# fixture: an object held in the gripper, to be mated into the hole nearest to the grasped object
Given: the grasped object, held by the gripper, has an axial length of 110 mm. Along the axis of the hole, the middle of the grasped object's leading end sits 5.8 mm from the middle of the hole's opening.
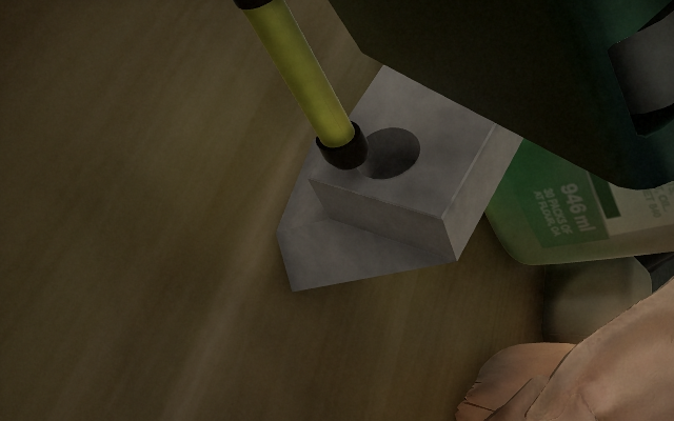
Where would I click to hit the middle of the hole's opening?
[387, 152]
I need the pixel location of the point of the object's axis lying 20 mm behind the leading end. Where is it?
[325, 100]
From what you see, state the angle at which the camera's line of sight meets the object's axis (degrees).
50
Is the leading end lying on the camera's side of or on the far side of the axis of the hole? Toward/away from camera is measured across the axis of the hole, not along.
camera's side
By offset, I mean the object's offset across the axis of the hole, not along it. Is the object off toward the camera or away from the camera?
toward the camera
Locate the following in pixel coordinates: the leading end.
[349, 157]
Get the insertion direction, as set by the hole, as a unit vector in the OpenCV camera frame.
[0.30, 0.57, 0.77]
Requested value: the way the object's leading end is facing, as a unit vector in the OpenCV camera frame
[0.32, 0.66, 0.69]
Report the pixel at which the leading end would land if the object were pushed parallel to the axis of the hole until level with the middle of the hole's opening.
[355, 170]
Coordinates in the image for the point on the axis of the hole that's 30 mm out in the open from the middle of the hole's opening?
[355, 74]
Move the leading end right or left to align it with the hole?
right
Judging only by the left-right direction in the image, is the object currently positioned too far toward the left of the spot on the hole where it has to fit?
Yes
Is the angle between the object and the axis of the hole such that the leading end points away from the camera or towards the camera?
towards
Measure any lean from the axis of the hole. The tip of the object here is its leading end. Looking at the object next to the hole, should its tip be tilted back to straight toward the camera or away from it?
Its tip should be tilted back away from the camera.
